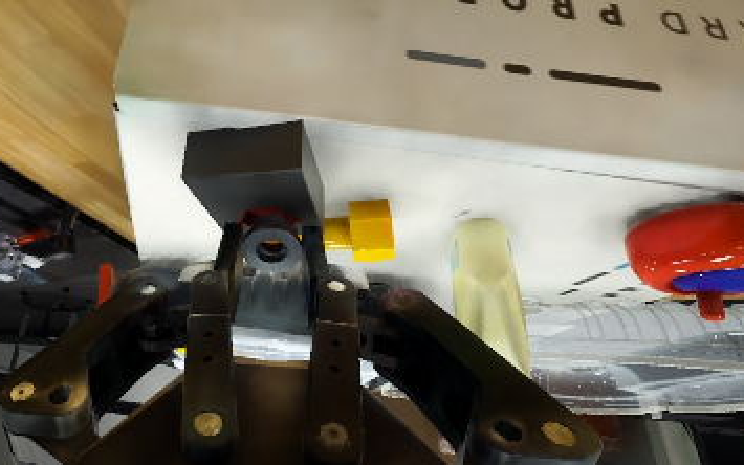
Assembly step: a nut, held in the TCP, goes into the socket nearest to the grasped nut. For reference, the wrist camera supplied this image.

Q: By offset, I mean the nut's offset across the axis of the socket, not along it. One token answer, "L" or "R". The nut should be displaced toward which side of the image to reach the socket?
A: L

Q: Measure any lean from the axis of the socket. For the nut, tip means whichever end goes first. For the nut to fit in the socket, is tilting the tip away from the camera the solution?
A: No

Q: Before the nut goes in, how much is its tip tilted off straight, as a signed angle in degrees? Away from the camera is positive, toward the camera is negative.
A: +27°

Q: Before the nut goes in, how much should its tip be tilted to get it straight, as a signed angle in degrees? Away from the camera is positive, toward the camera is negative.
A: -27°
